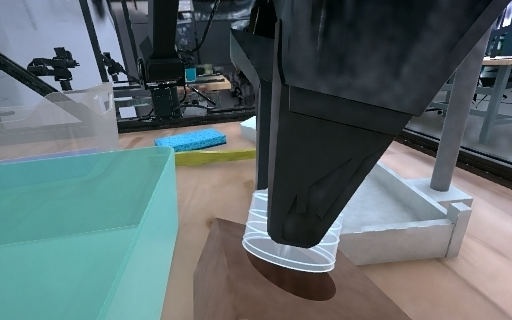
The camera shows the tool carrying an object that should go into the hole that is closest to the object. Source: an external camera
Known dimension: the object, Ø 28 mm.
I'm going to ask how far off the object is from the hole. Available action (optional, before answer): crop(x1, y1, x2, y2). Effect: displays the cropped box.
crop(190, 120, 390, 320)
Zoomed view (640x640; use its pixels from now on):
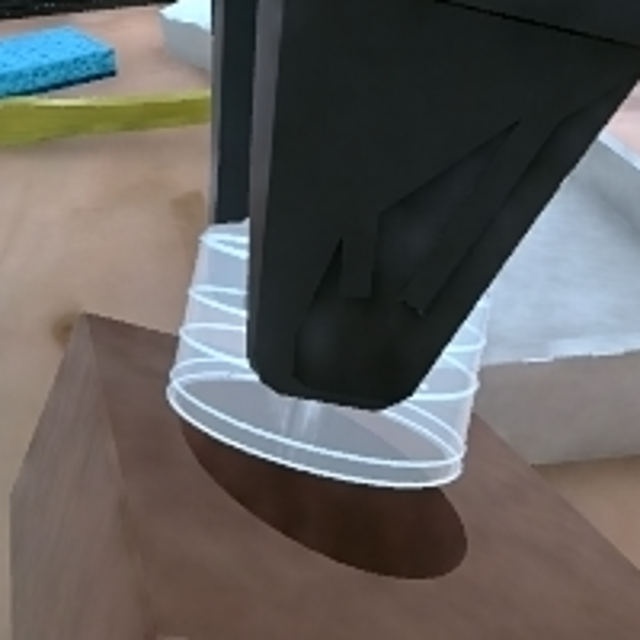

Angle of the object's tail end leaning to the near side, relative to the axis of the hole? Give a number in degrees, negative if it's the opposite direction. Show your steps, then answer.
If it were straight, the object would be seen about 68° from end-on
It's seen about 75° from end-on
Its tail end leans 75 - 68 = 7° to the far side, so its leading end points to the near side
=> -7

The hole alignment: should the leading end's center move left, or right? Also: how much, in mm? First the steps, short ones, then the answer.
Leading end at (310, 424), hole at (320, 464)
Gap along the axis ≈ 3.9 mm
Pushed straight in, it lands at (294, 460)
Its miss has a component of 25.4 px left
Scale that way ≈ 10.89 px/mm
Offset = 25.4 / 10.89 = 2.3 mm
=> right, 2.3 mm

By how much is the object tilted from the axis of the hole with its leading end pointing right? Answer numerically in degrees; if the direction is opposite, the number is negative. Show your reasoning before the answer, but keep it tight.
Leading end at (310, 424)
10 mm back along its center line: (330, 319)
If it were straight, that would be at (350, 328)
The difference has a component of 21.9 px left
At about 10.94 px/mm, that's 21.9 / 10.94 = 2.0 mm
Its tail end leans asin(2.0 / 10) = 12° that way, so its leading end points right
=> 12

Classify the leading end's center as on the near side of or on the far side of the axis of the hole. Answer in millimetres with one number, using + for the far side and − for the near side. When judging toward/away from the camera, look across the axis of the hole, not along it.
-1.8
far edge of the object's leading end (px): (328, 394)
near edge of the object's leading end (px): (283, 467)
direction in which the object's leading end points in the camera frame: [-0.21, 0.98, -0.07]
